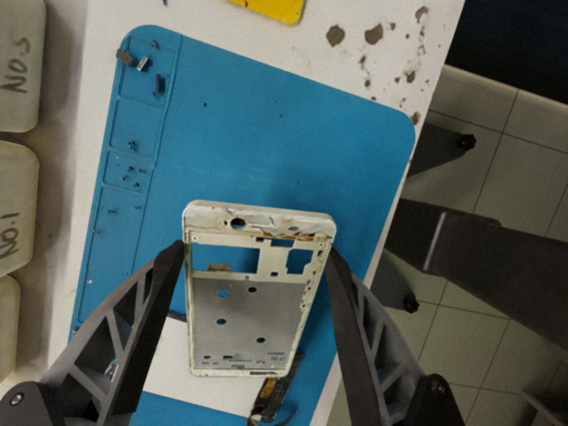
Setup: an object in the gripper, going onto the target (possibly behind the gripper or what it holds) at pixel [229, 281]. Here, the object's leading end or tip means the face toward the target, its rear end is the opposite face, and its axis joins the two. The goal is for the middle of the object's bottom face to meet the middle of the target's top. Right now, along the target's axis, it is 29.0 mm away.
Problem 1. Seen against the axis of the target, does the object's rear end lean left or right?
right

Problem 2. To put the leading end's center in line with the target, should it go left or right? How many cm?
1.73 cm left

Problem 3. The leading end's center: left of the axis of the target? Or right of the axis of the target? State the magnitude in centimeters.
1.73 cm right

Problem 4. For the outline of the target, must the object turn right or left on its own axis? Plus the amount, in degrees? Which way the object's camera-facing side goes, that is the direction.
8.7° right

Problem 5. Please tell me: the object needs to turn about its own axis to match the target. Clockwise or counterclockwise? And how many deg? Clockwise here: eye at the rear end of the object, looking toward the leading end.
8.7° clockwise

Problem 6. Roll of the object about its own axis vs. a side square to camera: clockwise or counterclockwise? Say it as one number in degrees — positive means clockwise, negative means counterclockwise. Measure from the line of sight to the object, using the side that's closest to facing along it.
3.5

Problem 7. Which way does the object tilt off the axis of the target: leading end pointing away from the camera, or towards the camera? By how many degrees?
19.5° towards
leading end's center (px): (249, 307)
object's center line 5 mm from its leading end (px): (249, 314)
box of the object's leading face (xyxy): [184, 197, 337, 370]
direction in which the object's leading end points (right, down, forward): [-0.08, -0.50, 0.86]
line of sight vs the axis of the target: 27.1°
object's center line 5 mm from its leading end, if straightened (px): (249, 311)
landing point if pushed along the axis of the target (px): (251, 285)
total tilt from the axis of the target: 19.8°
